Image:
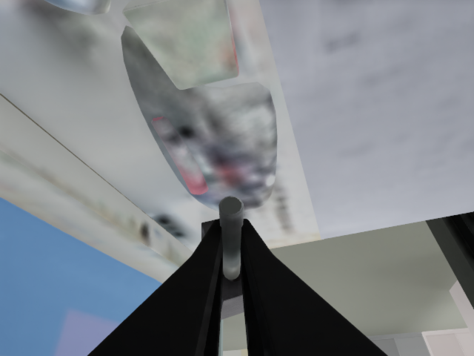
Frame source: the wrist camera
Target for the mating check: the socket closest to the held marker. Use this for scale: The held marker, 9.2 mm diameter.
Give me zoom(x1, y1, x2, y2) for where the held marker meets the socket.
zoom(190, 240, 290, 340)
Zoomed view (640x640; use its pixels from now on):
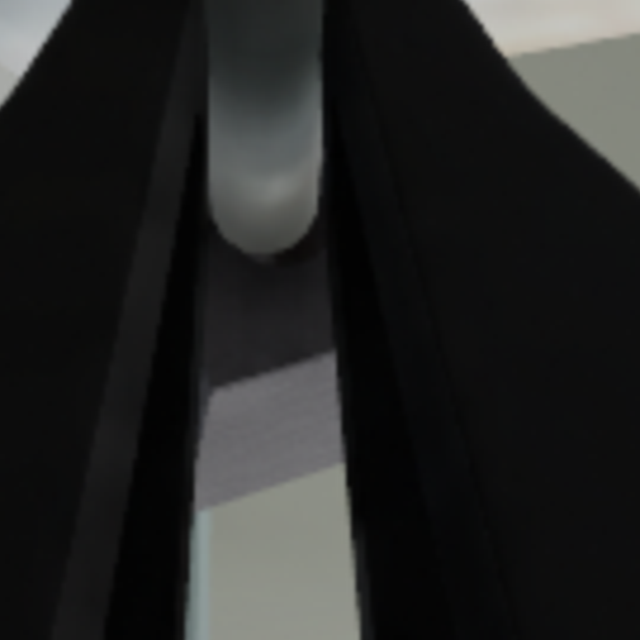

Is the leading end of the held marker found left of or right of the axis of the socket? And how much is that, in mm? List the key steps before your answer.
Leading end at [263, 203], socket at [281, 204]
Gap along the axis ≈ 0.6 mm
Pushed straight in, it lands at [263, 206]
Its miss has a component of 17.3 px left
Scale that way ≈ 11.73 px/mm
Offset = 17.3 / 11.73 = 1.5 mm
Answer: left, 1.5 mm

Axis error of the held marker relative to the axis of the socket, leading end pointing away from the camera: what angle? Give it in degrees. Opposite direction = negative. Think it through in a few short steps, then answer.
Leading end at [263, 203]
30 mm back along its center line: [263, 50]
If it were straight, that would be at [300, 47]
The difference has a component of 11.2 px closer to the camera
At about 13.06 px/mm, that's 11.2 / 13.06 = 0.9 mm
Its back end leans asin(0.9 / 30) = 2° that way, so its leading end points farther from the camera
Answer: 2

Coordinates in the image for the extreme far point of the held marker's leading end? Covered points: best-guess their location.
[276, 151]

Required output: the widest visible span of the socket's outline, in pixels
123 px

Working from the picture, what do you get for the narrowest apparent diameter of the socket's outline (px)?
116 px

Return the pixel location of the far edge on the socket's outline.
[295, 147]

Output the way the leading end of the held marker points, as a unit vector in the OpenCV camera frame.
[-0.01, 0.64, 0.77]

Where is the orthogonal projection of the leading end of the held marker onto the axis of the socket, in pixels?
[281, 202]
